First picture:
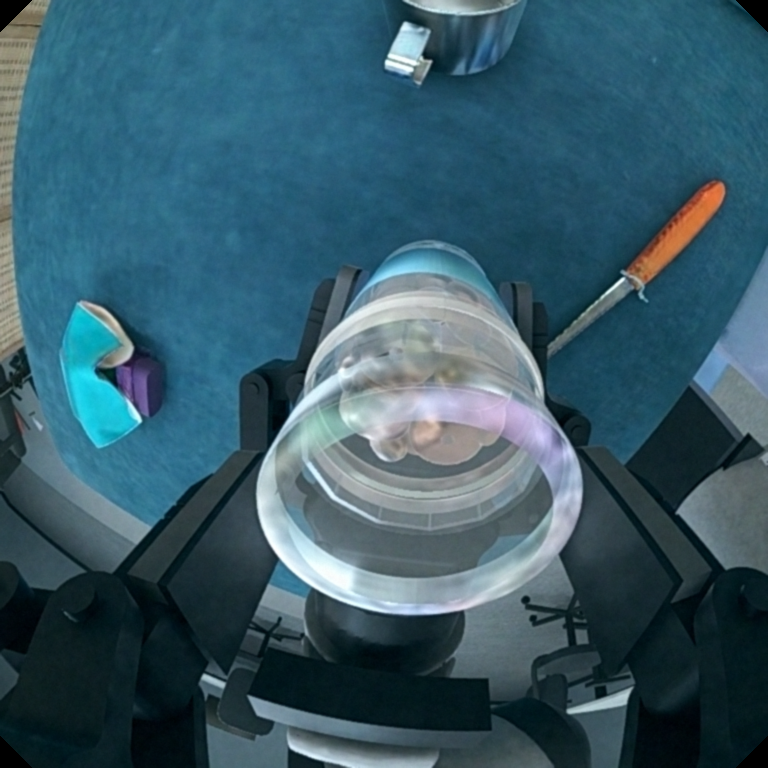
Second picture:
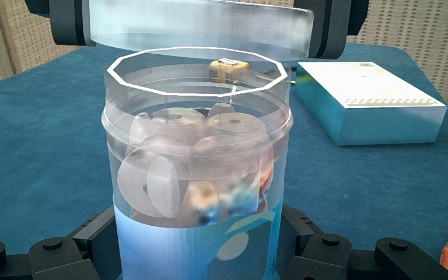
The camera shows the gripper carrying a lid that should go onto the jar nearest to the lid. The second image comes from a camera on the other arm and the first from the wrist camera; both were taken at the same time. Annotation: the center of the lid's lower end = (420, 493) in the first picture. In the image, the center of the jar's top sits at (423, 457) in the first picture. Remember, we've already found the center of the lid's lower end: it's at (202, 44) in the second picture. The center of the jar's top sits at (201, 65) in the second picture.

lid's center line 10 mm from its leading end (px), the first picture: (421, 533)
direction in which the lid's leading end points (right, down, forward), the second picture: [-0.09, 0.94, 0.33]
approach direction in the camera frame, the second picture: [-0.02, 0.89, 0.45]
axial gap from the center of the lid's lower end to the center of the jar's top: 0.66 cm
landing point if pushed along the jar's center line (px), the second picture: (202, 68)
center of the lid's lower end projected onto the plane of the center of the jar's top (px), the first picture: (422, 469)
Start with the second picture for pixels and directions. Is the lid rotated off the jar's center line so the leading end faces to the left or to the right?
left
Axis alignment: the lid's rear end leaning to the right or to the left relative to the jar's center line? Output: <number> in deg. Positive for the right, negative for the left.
4
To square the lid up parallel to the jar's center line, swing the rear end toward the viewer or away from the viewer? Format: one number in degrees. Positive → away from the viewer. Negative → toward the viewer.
-7
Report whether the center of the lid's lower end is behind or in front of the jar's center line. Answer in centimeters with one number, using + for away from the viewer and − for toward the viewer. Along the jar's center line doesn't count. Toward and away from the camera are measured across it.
-0.34
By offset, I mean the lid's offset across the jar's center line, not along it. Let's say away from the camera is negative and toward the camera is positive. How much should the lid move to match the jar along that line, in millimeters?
-3.4 mm
